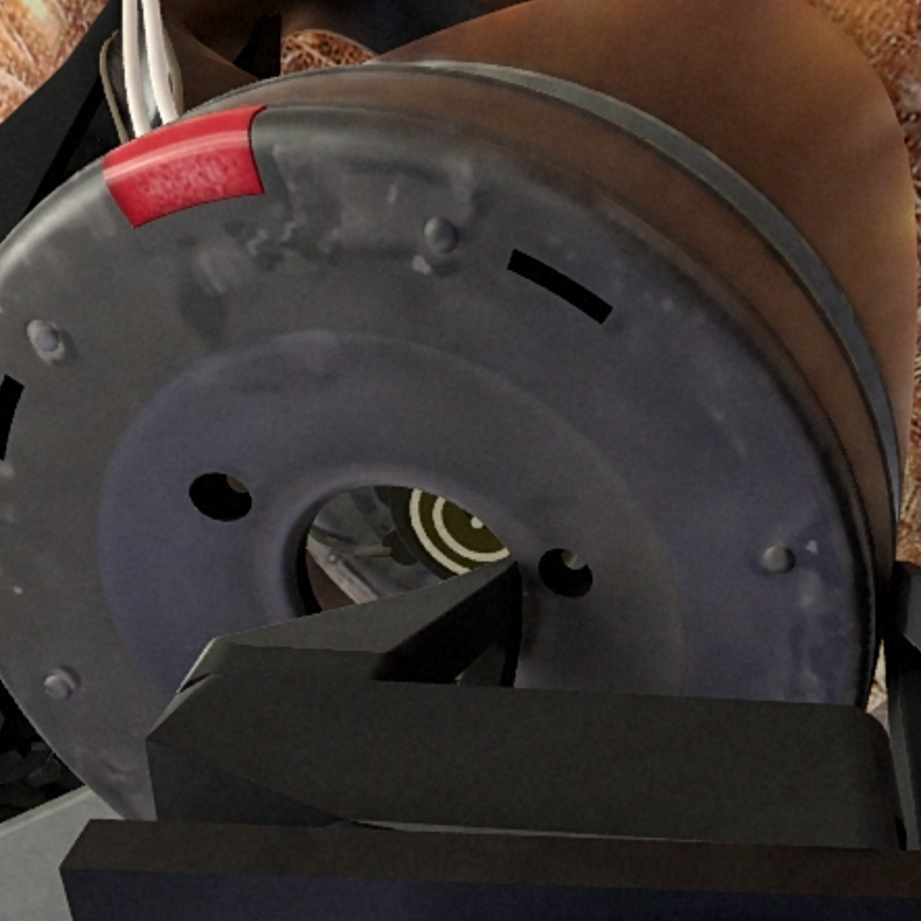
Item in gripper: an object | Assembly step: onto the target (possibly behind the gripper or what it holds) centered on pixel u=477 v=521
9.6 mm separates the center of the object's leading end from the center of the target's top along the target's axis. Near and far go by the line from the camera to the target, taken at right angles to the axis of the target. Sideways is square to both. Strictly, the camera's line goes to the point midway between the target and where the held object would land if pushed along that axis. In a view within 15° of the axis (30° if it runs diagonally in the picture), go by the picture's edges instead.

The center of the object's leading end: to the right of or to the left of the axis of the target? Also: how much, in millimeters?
left, 1.8 mm

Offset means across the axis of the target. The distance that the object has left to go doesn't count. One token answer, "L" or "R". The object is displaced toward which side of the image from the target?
L

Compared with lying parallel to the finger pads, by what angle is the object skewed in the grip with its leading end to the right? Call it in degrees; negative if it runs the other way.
9

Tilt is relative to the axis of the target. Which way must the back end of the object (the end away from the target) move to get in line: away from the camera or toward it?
Away from the camera

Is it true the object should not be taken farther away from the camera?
No

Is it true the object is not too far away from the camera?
Yes

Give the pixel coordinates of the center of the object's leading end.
(455, 534)

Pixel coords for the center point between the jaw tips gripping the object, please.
(706, 594)

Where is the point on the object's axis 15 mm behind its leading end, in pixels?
(425, 575)

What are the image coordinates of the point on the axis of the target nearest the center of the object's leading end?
(457, 550)

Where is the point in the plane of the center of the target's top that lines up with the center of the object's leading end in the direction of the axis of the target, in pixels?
(476, 505)
